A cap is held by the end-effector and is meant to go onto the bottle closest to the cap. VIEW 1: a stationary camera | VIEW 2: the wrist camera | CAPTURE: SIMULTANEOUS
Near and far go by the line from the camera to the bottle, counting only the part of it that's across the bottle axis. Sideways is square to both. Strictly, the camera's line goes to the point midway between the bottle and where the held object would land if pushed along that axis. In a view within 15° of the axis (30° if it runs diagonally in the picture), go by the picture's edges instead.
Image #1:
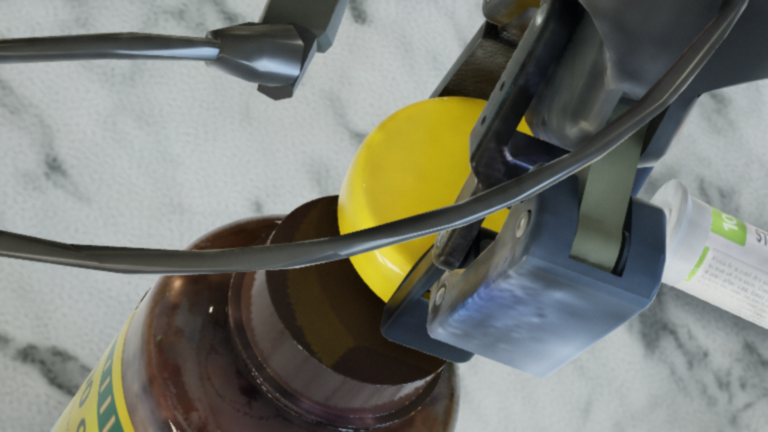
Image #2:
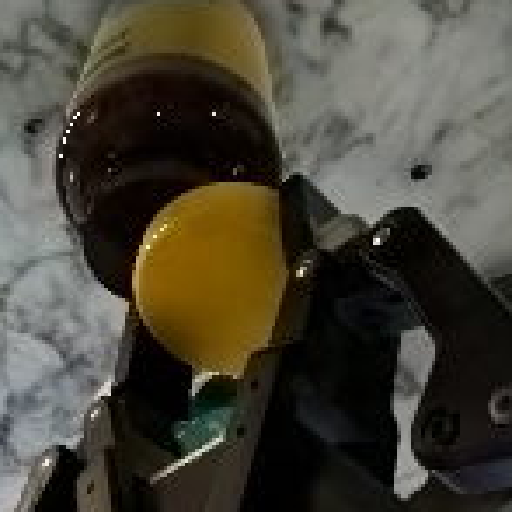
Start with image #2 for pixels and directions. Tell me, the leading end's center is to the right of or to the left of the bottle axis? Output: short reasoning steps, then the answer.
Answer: Leading end at (237, 270), bottle at (163, 247)
Gap along the axis ≈ 12.0 mm
Pushed straight on, it lands at (235, 245)
Its miss has a component of 72.5 px to the right
Scale that way ≈ 3.32 px/mm
Offset = 72.5 / 3.32 = 21.8 mm
So: right

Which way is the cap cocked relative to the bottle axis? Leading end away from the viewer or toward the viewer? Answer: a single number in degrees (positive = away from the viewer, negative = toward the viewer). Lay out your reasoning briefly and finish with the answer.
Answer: Leading end at (237, 270)
10 mm back along its center line: (234, 291)
If it were straight, that would be at (238, 294)
The difference has a component of 2.5 px toward the viewer
At about 2.81 px/mm, that's 2.5 / 2.81 = 0.9 mm
Its rear end leans asin(0.9 / 10) = 5° that way, so its leading end points away from the viewer
So: 5

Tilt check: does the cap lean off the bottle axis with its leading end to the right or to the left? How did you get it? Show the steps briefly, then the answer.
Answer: Leading end at (237, 270)
10 mm back along its center line: (234, 291)
If it were straight, that would be at (238, 294)
The difference has a component of 4.4 px to the left
At about 3.65 px/mm, that's 4.4 / 3.65 = 1.2 mm
Its rear end leans asin(1.2 / 10) = 7° that way, so its leading end points to the right
So: right

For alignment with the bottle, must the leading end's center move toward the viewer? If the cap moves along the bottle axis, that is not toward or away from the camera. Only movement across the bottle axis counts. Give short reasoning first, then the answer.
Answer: Image #2: leading end at (237, 270), bottle at (163, 247)
Image #1: leading end at (458, 228), bottle at (367, 288)
Let g be the gap along the axis, d the offset away from image #2's camera, and s the offset to the right in image #2
s ≈ 21.8 mm
In image #2 it looks 4.7 mm out along the axis: 0.6 g + 0.79 d - 0.07 s = 4.7
In image #1 it looks 23.6 mm out along the axis: 0.61 g - 0.31 d + 0.73 s = 23.6
Solving: g = 12.0 mm, d = -1.2 mm
So: no
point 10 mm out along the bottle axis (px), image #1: (384, 266)
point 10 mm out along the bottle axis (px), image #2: (161, 268)
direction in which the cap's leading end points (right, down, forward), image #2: [0.12, -0.48, 0.87]
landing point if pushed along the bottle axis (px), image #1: (436, 253)

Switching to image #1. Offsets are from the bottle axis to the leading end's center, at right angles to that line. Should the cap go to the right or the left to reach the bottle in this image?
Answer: The left
